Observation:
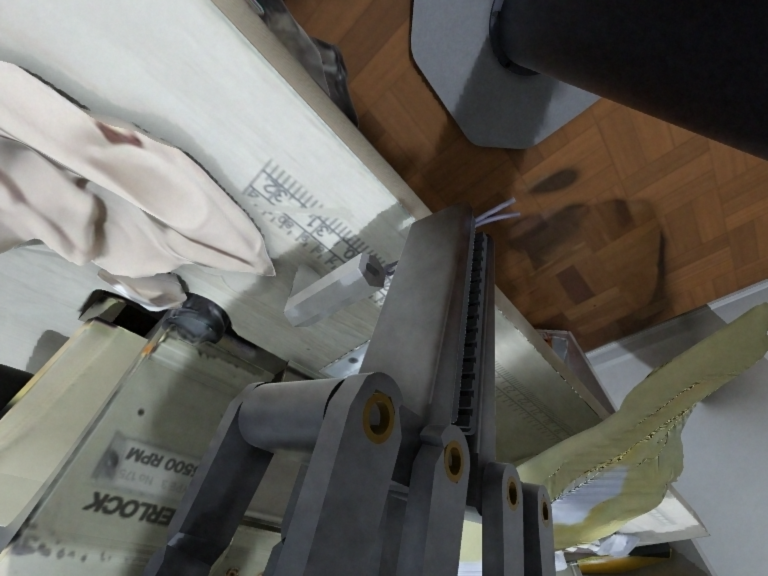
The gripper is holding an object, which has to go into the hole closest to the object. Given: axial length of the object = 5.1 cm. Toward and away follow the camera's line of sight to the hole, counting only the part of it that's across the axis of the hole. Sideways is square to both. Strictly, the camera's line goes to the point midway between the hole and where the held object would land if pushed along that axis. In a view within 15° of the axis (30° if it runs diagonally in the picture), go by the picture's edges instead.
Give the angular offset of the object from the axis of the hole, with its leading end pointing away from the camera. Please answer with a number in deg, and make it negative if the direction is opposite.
-7

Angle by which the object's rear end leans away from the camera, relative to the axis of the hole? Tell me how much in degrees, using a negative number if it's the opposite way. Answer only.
7
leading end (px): [384, 273]
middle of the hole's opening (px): [372, 270]
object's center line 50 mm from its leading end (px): [513, 203]
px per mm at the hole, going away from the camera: 1.5
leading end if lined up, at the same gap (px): [380, 266]
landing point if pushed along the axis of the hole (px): [377, 277]
